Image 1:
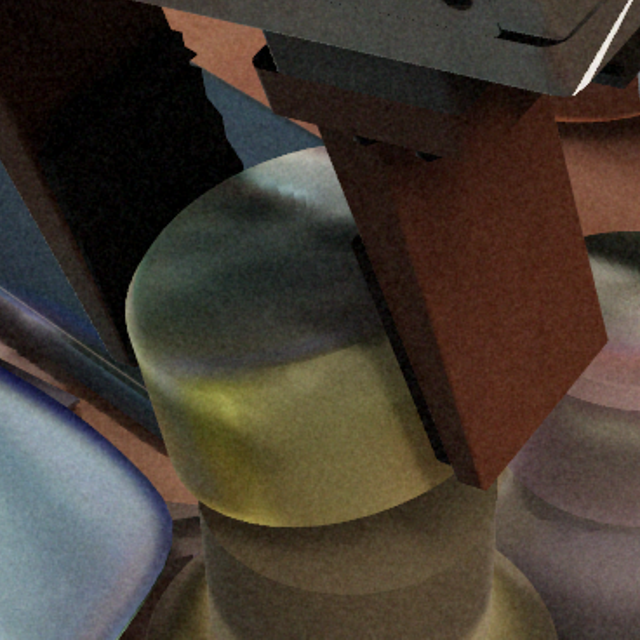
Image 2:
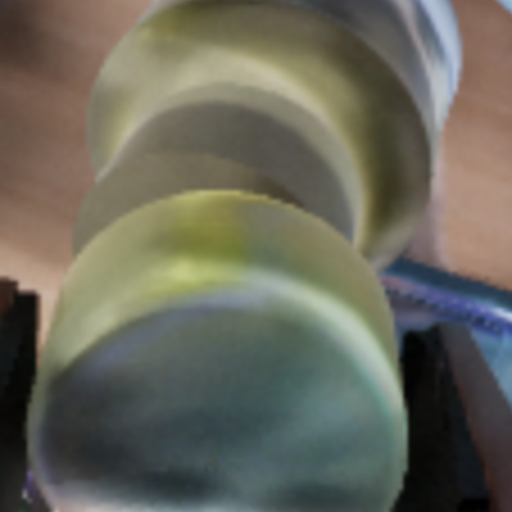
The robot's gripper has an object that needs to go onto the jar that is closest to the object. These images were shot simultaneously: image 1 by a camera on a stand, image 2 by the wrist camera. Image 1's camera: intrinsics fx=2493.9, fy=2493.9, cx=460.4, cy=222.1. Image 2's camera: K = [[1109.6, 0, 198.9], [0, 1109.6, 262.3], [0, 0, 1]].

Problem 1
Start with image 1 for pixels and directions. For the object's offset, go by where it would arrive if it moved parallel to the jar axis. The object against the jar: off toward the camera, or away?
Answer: away
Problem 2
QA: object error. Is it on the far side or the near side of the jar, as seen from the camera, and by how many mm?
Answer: Far side, 8 mm
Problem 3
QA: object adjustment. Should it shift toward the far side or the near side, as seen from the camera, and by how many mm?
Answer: Near side, 8 mm
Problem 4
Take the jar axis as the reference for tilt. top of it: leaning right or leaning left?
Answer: left
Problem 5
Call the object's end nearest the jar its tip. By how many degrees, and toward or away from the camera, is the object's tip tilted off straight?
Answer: 2.2 degrees, toward the camera.
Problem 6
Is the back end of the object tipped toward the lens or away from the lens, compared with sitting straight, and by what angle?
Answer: Away from the lens, 2.2°
